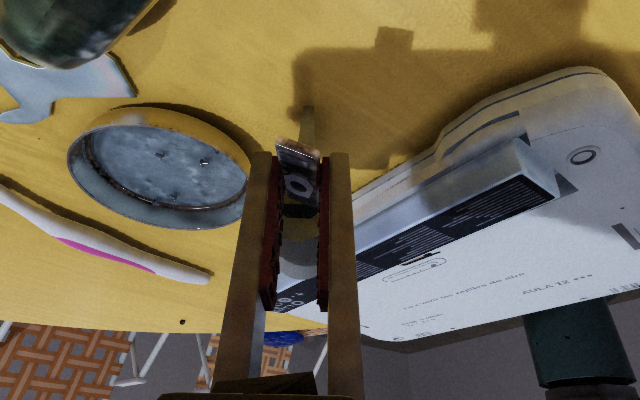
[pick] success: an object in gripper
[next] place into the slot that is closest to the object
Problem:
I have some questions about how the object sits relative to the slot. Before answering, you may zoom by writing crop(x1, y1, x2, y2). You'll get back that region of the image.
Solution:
crop(210, 70, 370, 230)
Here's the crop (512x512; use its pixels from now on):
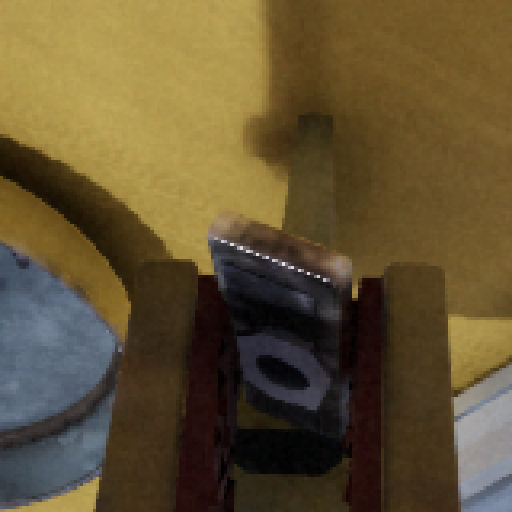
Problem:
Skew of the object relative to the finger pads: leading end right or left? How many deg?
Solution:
left, 1 degree
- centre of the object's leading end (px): (298, 414)
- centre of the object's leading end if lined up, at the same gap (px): (283, 414)
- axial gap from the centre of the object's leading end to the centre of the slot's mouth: 8 mm
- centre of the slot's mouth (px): (285, 451)
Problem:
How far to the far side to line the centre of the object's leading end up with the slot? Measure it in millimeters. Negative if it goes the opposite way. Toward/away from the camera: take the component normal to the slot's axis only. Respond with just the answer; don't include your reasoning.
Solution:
0
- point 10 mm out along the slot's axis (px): (282, 401)
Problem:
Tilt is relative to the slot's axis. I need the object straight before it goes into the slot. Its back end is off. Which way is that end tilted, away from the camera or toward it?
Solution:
Toward the camera.
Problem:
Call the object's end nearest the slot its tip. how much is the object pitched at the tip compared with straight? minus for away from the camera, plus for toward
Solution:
-13°
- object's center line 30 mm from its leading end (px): (284, 289)
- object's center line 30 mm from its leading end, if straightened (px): (288, 223)
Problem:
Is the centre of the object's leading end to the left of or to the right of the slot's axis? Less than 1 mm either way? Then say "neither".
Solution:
right
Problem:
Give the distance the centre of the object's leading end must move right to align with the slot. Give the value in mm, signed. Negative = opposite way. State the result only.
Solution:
-2
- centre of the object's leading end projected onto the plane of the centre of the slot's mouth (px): (300, 452)
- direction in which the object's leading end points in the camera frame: [0.00, 0.35, 0.94]
